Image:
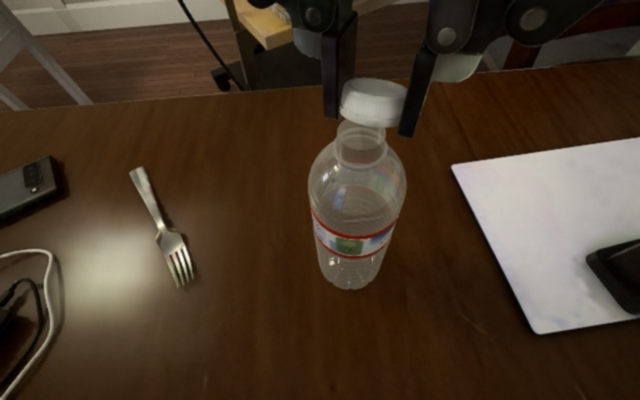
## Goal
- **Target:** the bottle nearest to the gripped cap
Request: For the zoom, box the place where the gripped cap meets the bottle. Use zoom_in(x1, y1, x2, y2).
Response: zoom_in(290, 60, 420, 190)
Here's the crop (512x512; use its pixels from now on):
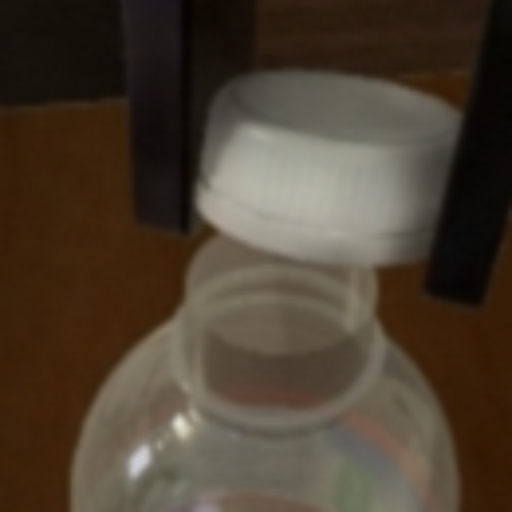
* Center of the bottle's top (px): (281, 283)
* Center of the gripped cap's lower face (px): (321, 213)
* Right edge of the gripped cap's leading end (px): (450, 232)
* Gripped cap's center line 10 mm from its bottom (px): (340, 121)
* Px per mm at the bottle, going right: 7.8
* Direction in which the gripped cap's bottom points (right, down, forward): [-0.09, 0.78, 0.62]
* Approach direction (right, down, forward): [0.05, 0.53, 0.85]
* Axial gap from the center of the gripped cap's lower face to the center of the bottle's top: 17.4 mm
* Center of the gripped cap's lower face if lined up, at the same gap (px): (291, 171)
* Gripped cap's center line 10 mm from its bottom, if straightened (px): (331, 137)
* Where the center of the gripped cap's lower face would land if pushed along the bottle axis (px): (307, 323)
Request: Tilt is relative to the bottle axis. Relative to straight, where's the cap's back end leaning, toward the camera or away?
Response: It's leaning away from the camera.
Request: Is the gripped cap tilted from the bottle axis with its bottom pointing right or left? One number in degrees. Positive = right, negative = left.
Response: -5
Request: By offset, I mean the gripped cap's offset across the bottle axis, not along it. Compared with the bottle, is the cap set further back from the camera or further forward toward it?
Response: Further forward
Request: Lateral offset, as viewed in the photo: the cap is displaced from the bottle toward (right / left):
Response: Right
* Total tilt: 21°
